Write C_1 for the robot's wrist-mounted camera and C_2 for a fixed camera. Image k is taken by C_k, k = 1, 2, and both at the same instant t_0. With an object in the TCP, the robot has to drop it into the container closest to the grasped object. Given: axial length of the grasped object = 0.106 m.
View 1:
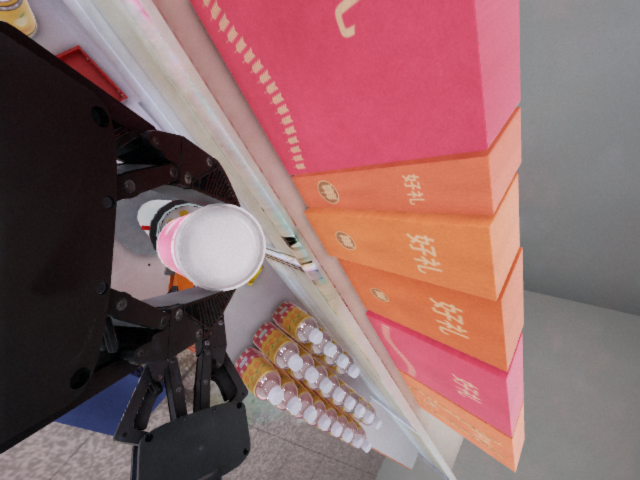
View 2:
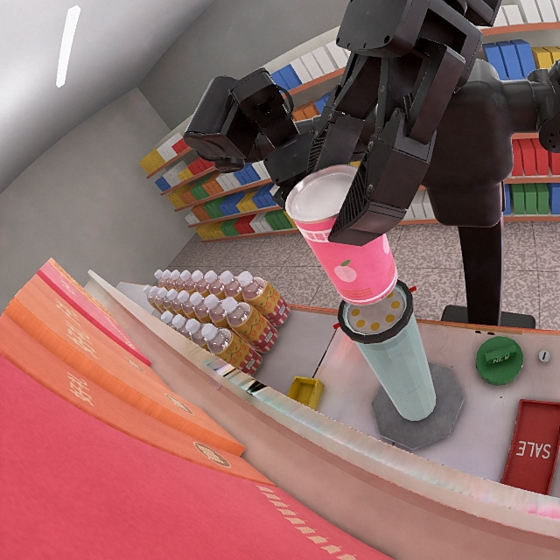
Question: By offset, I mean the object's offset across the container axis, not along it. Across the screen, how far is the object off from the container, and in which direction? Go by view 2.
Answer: 5 mm to the right

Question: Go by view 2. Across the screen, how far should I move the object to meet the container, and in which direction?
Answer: 5 mm to the left

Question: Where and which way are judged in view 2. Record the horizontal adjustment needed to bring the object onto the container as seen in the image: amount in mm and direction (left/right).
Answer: 5 mm left

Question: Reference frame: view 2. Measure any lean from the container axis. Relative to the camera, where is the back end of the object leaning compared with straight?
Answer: Toward the camera

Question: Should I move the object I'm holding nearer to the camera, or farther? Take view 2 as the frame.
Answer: I should move it nearer.

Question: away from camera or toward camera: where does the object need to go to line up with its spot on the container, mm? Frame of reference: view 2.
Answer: toward camera, 10 mm
